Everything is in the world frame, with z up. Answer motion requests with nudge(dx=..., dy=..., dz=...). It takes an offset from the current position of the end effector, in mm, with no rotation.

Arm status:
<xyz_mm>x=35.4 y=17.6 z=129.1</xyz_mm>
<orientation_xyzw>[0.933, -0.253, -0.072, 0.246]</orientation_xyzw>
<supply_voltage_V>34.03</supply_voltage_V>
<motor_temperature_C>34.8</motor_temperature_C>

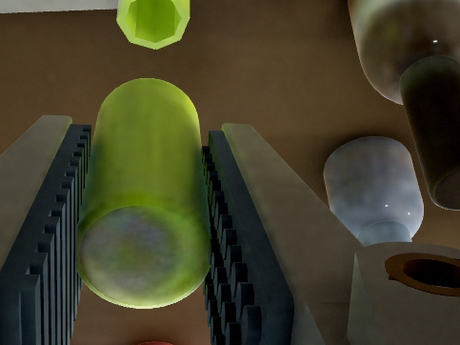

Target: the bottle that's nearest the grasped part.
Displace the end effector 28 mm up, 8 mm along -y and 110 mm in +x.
nudge(dx=110.0, dy=-8.0, dz=28.0)
